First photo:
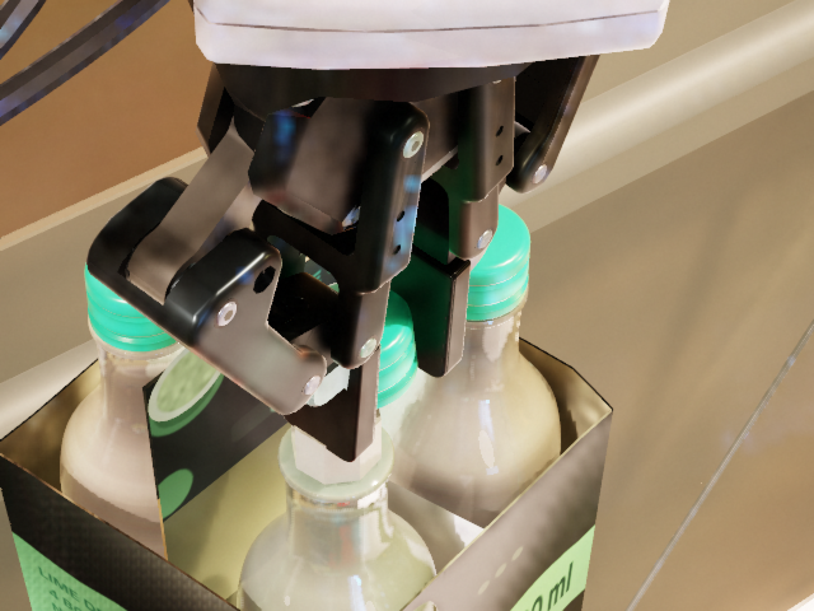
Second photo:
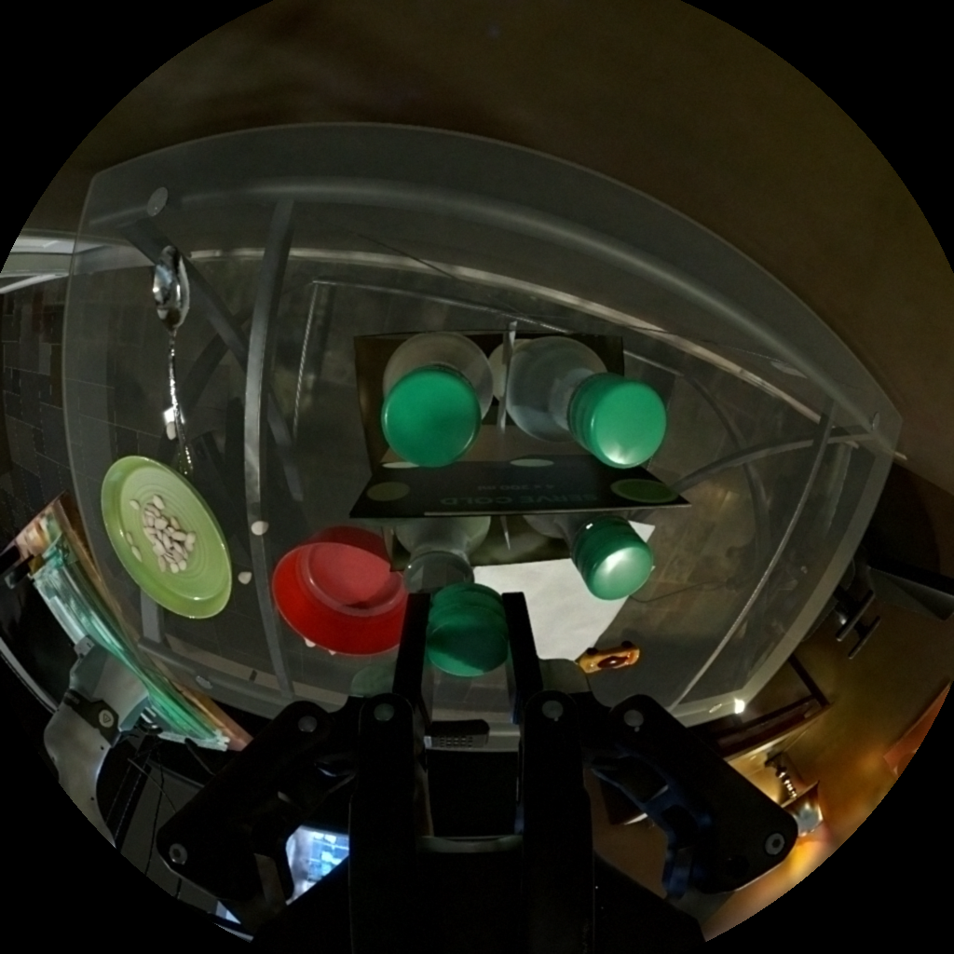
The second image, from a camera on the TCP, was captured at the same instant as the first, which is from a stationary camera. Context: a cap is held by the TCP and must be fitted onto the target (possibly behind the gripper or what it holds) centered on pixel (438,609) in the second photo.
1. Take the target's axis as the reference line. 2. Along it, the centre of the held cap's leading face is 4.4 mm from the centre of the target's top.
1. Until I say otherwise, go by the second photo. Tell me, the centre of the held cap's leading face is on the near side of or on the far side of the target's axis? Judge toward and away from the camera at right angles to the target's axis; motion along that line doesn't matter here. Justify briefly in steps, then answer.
The second photo: leading end at [468, 614], target at [438, 609]
The first photo: leading end at [360, 369], target at [335, 410]
Let g be the gap along the axis, d the offset away from the second photo's camera, and s the offset to the right in the second photo
s ≈ 9.6 mm
In the second photo it looks 1.4 mm out along the axis: 0.68 g + 0.73 d - 0.04 s = 1.4
In the first photo it looks 9.0 mm out along the axis: 0.66 g - 0.52 d + 0.55 s = 9.0
Solving: g = 4.4 mm, d = -1.6 mm
Answer: Near side
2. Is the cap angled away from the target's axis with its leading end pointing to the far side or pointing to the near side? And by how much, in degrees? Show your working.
Leading end at [468, 614]
10 mm back along its center line: [468, 634]
If it were straight, that would be at [470, 636]
The difference has a component of 1.6 px to the near side
At about 2.24 px/mm, that's 1.6 / 2.24 = 0.7 mm
Its back end leans asin(0.7 / 10) = 4° that way, so its leading end points to the far side
Answer: Far side, 4°
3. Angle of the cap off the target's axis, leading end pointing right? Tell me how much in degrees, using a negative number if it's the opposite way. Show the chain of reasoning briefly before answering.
Leading end at [468, 614]
10 mm back along its center line: [468, 634]
If it were straight, that would be at [470, 636]
The difference has a component of 2.4 px left
At about 3.39 px/mm, that's 2.4 / 3.39 = 0.7 mm
Its back end leans asin(0.7 / 10) = 4° that way, so its leading end points right
Answer: +4
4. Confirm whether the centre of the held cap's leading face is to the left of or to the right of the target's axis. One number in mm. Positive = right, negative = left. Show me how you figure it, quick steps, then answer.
Leading end at [468, 614], target at [438, 609]
Gap along the axis ≈ 4.4 mm
Pushed straight on, it lands at [467, 604]
Its miss has a component of 29.4 px right
Scale that way ≈ 3.05 px/mm
Offset = 29.4 / 3.05 = 9.6 mm
Answer: +9.6
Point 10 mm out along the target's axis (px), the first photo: [335, 380]
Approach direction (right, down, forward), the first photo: [-0.02, 0.69, 0.72]
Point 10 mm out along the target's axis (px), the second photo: [438, 630]
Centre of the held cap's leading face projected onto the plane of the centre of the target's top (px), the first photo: [360, 382]
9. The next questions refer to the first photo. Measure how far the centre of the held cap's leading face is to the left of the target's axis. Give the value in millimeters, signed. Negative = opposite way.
-5.3
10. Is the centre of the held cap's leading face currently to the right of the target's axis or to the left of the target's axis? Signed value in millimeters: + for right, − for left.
+5.3
